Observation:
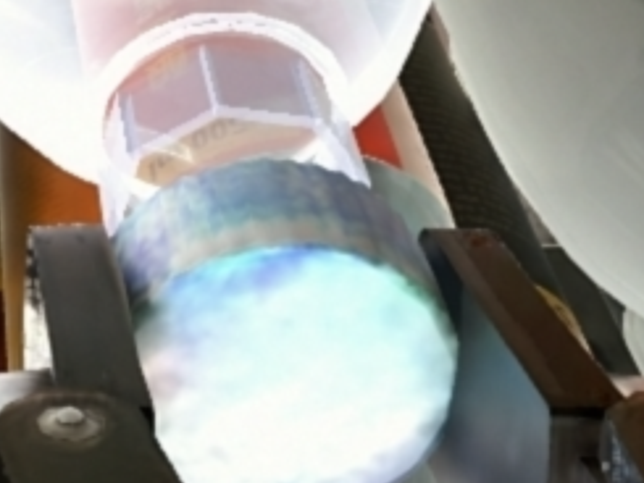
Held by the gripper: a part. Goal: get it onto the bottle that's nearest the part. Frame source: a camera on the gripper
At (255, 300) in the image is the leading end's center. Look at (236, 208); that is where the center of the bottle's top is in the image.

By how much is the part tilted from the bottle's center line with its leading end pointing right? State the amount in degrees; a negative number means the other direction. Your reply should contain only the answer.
-1
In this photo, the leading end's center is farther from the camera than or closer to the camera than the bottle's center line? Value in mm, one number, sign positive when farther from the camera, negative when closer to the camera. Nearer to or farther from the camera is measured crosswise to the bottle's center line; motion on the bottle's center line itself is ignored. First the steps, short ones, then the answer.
Leading end at (255, 300), bottle at (236, 208)
Gap along the axis ≈ 13.8 mm
Pushed straight on, it lands at (233, 208)
Its miss has a component of 0.7 px closer to the camera
Scale that way ≈ 7.22 px/mm
Offset = 0.7 / 7.22 = 0.1 mm
Final answer: -0.1
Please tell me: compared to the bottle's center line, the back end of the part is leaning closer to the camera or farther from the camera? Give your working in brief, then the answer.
Leading end at (255, 300)
10 mm back along its center line: (273, 364)
If it were straight, that would be at (273, 375)
The difference has a component of 9.7 px closer to the camera
At about 7.6 px/mm, that's 9.7 / 7.6 = 1.3 mm
Its back end leans asin(1.3 / 10) = 7° that way, so its leading end points farther from the camera
Final answer: Closer
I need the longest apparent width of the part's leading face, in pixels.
341 px
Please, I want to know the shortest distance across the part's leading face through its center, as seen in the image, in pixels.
272 px
